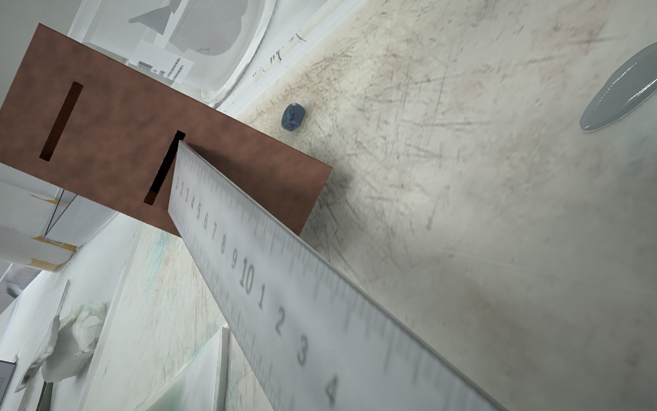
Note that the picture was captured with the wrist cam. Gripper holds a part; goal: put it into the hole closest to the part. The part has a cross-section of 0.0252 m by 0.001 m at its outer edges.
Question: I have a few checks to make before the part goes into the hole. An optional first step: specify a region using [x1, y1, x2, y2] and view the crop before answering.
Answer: [100, 70, 270, 240]
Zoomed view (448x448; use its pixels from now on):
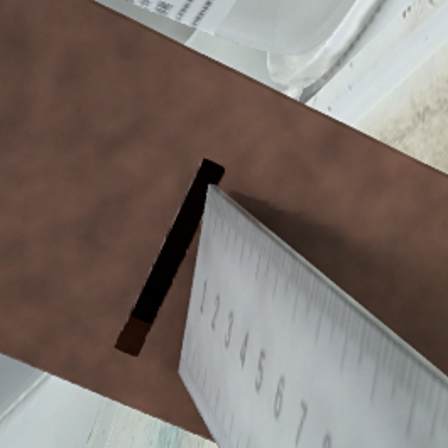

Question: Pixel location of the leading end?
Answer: (196, 279)

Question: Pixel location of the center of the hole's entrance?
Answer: (169, 258)

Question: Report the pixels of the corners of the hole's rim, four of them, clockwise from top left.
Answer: (202, 156), (226, 168), (137, 358), (113, 347)

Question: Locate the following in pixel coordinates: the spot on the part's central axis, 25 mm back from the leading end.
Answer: (226, 319)

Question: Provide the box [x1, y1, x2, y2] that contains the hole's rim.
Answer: [113, 156, 226, 358]

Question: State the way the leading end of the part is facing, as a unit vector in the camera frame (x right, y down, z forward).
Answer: [-0.38, -0.23, 0.90]

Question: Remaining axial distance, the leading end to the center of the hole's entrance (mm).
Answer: Can't tell exactly when looking along the axis: roughly 0 to 10 mm. A look from the side would settle it.

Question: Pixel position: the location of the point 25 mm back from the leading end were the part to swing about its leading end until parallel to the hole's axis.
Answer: (189, 306)

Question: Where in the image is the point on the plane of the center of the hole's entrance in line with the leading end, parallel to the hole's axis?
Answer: (197, 278)

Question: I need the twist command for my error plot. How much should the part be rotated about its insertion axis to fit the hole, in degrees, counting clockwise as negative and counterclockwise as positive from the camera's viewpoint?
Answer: -15°

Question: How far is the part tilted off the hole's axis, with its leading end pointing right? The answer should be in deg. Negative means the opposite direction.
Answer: -9

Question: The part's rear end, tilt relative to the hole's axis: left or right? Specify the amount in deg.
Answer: 9 degrees right

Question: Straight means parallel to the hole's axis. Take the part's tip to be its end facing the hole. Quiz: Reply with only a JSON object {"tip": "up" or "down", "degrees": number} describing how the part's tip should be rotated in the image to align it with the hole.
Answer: {"tip": "down", "degrees": 4}

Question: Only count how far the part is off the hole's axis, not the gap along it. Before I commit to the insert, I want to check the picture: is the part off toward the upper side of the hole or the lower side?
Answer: It's off toward the lower side in the picture.

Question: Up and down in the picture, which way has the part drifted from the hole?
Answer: Down

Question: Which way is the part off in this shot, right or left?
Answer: It's off to the right.
